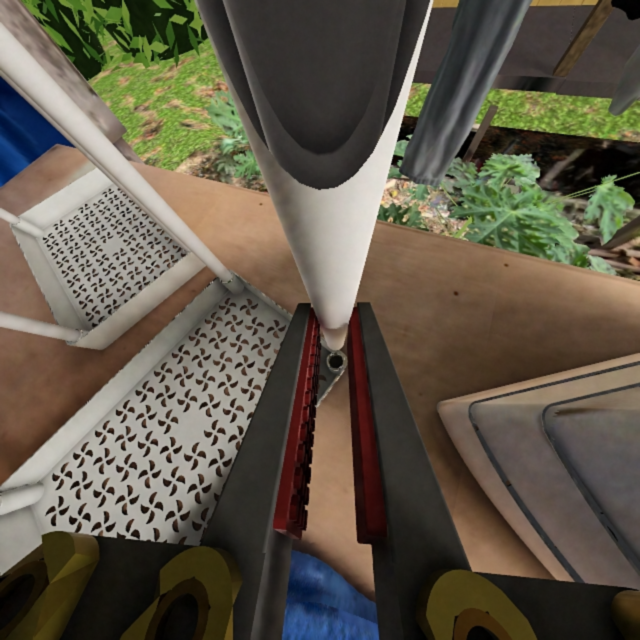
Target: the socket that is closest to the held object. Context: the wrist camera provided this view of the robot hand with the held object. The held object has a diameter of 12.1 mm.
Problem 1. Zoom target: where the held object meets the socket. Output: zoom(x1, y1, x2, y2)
zoom(280, 300, 380, 400)
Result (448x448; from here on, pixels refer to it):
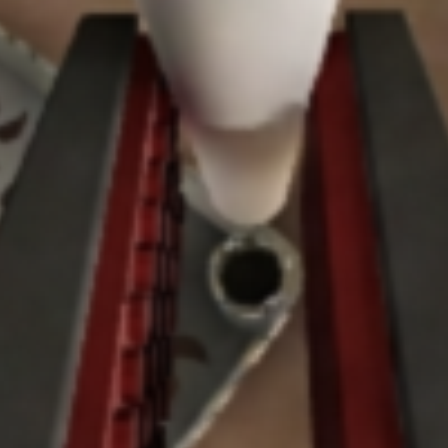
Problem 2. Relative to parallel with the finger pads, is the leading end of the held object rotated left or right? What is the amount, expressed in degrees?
0°
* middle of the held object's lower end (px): [248, 187]
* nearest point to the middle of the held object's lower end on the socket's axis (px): [243, 238]
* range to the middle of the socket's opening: 17.6 cm
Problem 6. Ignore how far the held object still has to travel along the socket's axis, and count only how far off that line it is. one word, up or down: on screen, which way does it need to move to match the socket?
down
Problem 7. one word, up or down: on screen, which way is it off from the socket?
up
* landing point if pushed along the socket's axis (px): [254, 231]
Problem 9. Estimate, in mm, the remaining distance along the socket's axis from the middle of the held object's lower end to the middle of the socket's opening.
Can't tell exactly from nearly end-on: probably 19 to 38 mm. A side view would settle it.
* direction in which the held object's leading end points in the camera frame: [0.08, 0.24, 0.97]
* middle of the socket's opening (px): [249, 273]
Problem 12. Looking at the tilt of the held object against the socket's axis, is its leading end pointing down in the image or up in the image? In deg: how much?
up, 7°
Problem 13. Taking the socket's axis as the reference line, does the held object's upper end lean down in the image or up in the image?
down
